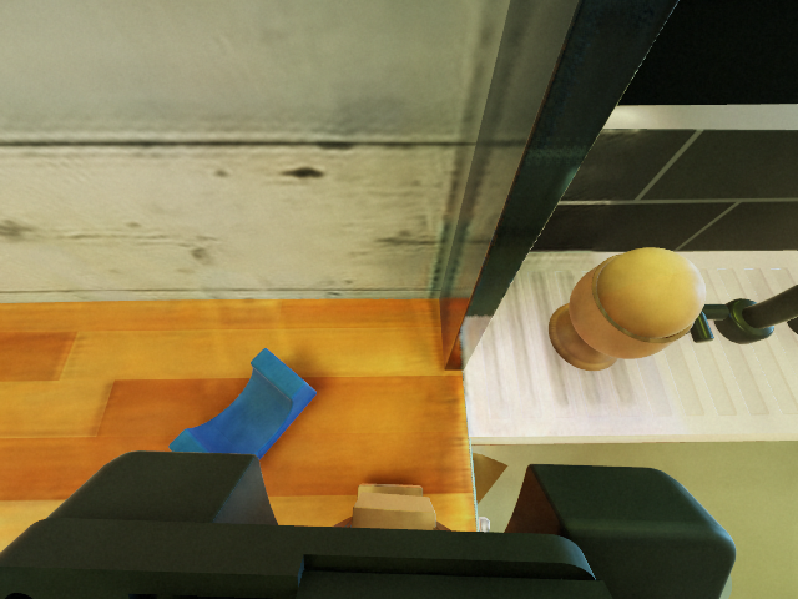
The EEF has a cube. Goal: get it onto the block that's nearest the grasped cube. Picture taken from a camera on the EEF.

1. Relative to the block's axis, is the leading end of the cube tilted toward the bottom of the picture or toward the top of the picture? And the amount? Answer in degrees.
Unclear from this view: somewhere between 12° up and 16° down. A closer look or another angle would help.

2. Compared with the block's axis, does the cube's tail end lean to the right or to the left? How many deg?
Hard to tell from this view: somewhere between 20° left and 8° right. I'd look again from closer, or from another side.

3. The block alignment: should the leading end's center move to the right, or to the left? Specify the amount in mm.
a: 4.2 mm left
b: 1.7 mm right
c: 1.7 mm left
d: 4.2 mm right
c

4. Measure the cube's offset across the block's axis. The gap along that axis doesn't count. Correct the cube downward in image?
No

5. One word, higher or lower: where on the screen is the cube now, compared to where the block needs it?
lower

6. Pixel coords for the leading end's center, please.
[392, 533]

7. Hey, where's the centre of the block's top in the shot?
[389, 522]

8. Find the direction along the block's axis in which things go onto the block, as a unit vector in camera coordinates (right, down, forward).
[0.00, 0.42, 0.91]

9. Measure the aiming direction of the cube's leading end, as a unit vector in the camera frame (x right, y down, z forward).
[-0.01, 0.33, 0.94]

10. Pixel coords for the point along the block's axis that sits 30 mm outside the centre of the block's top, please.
[387, 535]

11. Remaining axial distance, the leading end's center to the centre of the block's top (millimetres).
Can't tell exactly when looking along the axis: about 8 to 27 mm. A look from the side would settle it.

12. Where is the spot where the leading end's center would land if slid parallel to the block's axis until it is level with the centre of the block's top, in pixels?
[392, 529]

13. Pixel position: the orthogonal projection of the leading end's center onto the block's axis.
[388, 526]

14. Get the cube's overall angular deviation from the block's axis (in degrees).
5

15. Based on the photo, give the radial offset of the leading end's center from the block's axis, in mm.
2.9
